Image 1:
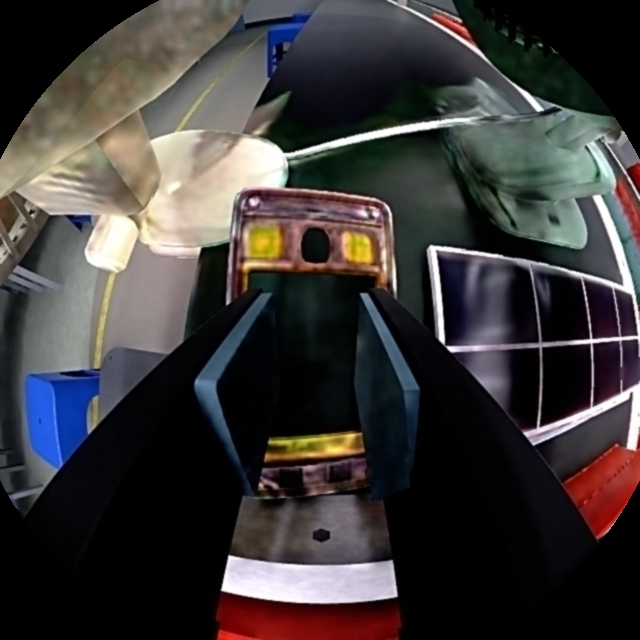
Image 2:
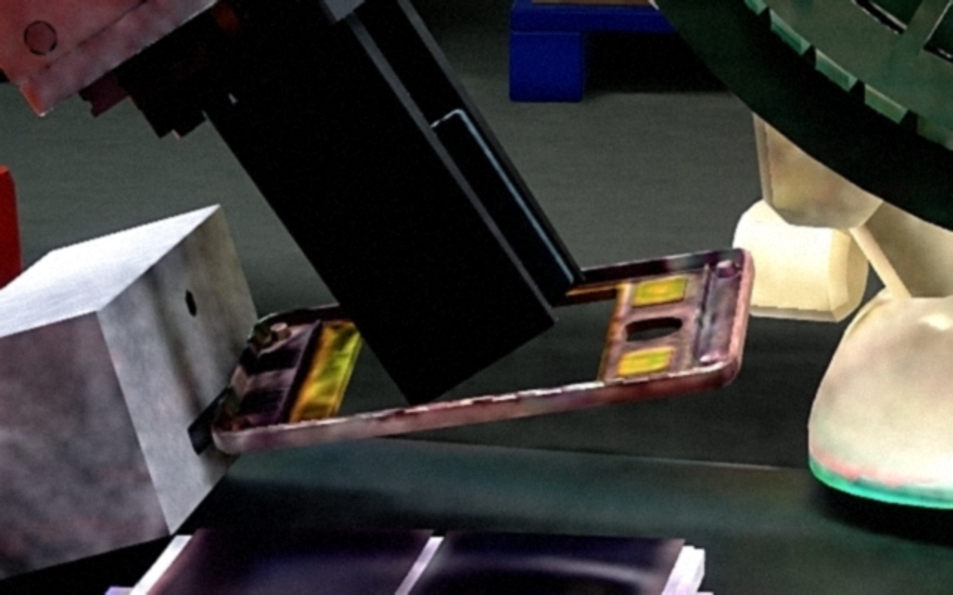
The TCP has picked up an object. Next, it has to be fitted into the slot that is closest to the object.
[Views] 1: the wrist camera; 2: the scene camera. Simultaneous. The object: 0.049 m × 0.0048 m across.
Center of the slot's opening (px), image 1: [322, 490]
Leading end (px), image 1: [316, 491]
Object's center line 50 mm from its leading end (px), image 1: [315, 343]
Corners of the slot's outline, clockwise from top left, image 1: [253, 481], [391, 480], [394, 490], [250, 491]
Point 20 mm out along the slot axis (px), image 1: [321, 446]
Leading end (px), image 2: [235, 385]
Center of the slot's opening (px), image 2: [225, 407]
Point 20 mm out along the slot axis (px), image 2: [326, 380]
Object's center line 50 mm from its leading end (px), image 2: [499, 349]
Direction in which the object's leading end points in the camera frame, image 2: [-0.97, 0.14, 0.22]
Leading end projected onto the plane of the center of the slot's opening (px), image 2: [222, 388]
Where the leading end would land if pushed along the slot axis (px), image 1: [316, 496]
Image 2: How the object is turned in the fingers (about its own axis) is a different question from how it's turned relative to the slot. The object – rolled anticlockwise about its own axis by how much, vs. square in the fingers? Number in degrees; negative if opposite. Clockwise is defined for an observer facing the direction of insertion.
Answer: +13
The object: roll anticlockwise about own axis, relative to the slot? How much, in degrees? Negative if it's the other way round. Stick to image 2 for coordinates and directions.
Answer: +13
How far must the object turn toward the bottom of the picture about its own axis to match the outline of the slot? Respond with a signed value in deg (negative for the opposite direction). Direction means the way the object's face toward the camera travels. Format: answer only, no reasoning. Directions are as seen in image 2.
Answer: -13
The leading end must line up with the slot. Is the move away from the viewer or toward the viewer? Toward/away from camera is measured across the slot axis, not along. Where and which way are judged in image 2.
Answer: Toward
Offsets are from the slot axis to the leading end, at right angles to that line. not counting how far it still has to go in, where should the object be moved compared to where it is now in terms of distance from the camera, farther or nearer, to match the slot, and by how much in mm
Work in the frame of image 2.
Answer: nearer, 1 mm
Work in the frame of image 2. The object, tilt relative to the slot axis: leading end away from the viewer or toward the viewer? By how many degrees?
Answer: Toward, 1°
